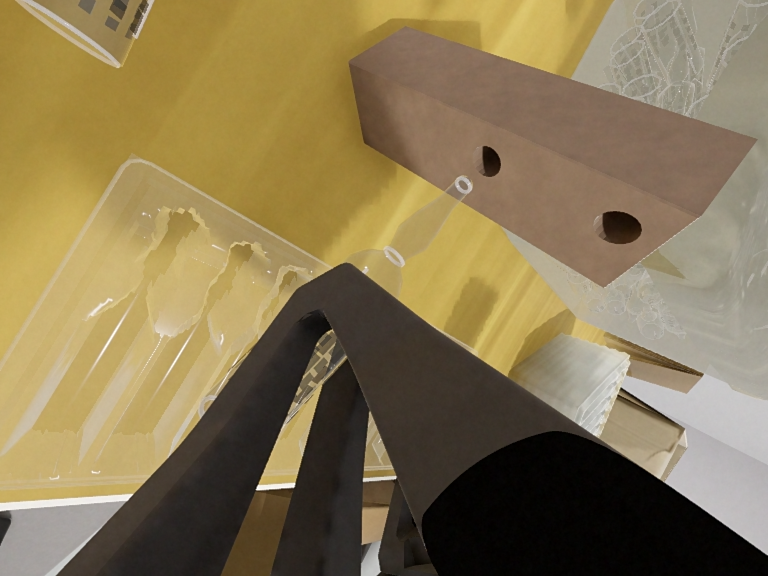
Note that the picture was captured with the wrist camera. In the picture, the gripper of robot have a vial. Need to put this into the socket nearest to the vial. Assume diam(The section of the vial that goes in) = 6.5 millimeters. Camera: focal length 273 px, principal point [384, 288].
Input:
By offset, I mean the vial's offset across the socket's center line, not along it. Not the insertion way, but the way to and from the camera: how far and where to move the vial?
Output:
4 mm closer to the camera
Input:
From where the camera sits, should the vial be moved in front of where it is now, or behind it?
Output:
in front
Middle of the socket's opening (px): [486, 161]
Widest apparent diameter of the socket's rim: 33 px
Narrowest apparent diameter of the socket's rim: 26 px
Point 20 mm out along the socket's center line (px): [436, 205]
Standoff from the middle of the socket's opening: 4 mm
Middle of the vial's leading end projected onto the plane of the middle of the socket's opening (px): [479, 170]
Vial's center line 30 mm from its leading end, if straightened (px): [393, 244]
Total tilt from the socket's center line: 4.1°
